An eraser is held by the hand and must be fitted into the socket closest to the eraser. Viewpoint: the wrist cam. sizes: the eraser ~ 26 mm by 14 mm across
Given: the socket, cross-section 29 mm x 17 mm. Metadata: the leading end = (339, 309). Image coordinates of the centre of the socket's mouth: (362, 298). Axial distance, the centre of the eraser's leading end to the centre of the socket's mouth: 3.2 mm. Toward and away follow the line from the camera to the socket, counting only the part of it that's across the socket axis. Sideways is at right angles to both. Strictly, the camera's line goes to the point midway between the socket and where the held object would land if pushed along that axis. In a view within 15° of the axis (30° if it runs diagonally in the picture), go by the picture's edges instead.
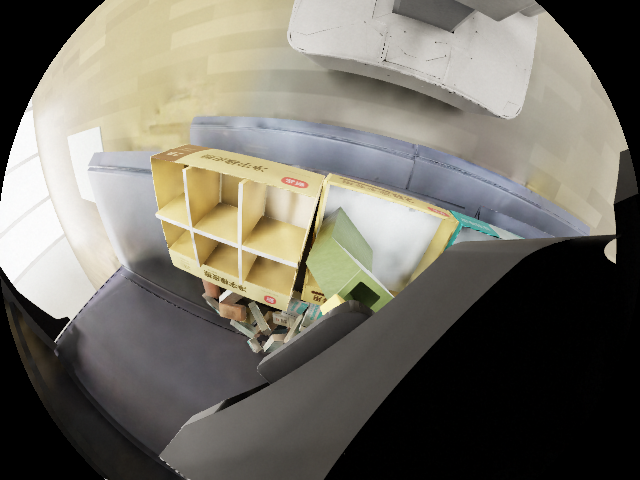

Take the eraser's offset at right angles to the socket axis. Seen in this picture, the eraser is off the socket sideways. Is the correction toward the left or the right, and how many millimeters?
Toward the right, 17 mm

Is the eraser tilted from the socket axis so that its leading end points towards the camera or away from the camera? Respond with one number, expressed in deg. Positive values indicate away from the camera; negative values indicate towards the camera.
7

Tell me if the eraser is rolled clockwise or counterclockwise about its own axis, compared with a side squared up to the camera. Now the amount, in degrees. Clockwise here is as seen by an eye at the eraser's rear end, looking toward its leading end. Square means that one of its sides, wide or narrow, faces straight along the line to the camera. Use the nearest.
Counterclockwise, 18 degrees

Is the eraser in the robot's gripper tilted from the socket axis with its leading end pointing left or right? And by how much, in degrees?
Right, 3 degrees

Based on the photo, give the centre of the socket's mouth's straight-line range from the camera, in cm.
15.5 cm

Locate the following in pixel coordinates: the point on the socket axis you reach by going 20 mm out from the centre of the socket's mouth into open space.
(378, 317)

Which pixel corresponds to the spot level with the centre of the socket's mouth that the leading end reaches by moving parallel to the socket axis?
(337, 306)

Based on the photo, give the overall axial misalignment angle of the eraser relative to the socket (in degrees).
8 degrees

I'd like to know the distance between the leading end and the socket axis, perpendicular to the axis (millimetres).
19 mm
